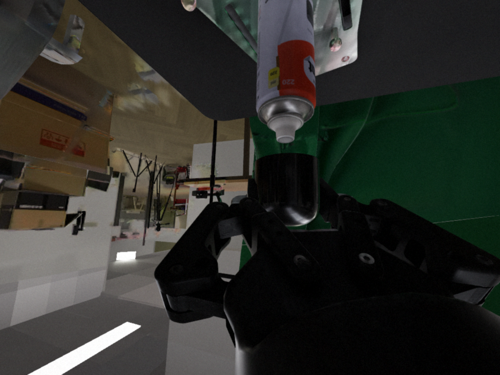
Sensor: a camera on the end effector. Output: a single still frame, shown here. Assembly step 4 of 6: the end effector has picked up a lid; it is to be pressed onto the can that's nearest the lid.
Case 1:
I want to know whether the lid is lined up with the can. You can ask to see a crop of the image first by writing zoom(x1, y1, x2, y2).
zoom(230, 130, 350, 250)
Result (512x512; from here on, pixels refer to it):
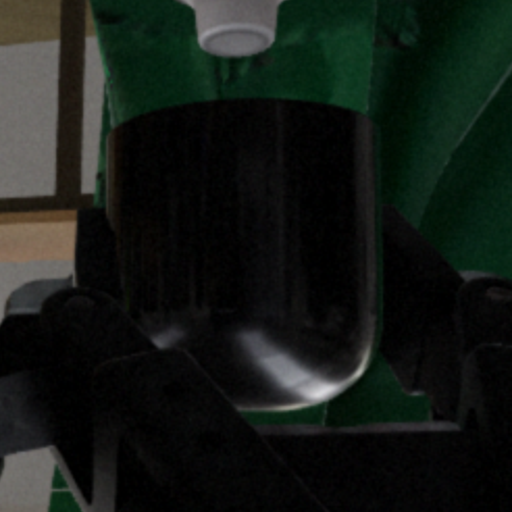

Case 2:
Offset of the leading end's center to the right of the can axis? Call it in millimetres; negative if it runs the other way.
0.4

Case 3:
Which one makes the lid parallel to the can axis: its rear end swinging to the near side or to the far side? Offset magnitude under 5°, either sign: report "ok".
ok

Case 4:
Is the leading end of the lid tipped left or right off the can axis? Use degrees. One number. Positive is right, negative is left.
0
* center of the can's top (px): (236, 44)
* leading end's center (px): (238, 141)
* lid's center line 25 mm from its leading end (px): (240, 264)
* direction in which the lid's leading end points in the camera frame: [0.02, -0.99, 0.15]
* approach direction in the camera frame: [0.02, -0.99, 0.16]
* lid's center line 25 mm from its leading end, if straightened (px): (239, 264)
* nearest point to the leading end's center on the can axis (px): (236, 143)
